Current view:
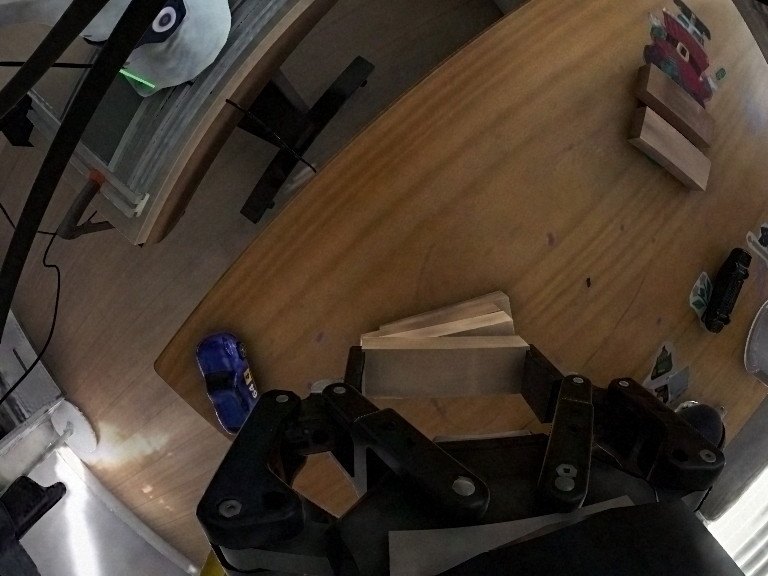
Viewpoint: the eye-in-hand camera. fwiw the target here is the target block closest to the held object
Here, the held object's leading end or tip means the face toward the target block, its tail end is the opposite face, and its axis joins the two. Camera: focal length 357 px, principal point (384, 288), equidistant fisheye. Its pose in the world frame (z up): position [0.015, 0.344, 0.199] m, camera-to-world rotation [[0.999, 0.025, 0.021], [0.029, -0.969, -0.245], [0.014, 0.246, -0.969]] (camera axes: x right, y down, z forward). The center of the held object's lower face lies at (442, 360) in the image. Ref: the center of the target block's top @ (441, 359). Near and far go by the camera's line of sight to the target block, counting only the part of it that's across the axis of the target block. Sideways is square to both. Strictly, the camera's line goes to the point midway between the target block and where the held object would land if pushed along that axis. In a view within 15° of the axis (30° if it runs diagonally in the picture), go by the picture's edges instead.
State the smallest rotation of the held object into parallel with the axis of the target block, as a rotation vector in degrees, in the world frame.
[2, 0, 0]

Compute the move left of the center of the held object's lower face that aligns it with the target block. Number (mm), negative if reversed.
+0.2

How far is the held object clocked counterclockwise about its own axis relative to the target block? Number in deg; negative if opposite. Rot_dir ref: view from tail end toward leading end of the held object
-12

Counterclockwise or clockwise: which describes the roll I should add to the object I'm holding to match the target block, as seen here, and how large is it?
Counterclockwise, 12°.

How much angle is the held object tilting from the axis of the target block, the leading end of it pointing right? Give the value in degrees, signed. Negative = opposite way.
-1

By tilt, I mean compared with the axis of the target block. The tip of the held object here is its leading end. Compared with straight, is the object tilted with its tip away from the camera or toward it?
It's tilted with its tip away from the camera.

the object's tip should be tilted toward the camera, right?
yes

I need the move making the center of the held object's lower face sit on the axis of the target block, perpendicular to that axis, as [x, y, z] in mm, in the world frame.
[-0.1, -0.2, 0.0]

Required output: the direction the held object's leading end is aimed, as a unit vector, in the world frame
[0.00, -0.03, -1.00]

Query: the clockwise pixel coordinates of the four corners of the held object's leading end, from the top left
(362, 336), (518, 335), (512, 380), (363, 383)

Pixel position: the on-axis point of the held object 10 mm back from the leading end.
(445, 369)

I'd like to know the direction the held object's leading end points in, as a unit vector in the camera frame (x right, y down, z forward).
[-0.01, -0.22, 0.98]

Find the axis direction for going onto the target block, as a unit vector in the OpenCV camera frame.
[-0.01, -0.25, 0.97]

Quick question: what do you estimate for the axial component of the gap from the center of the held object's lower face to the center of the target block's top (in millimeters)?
1.9 mm

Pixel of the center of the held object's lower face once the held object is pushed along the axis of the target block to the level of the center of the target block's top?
(441, 358)
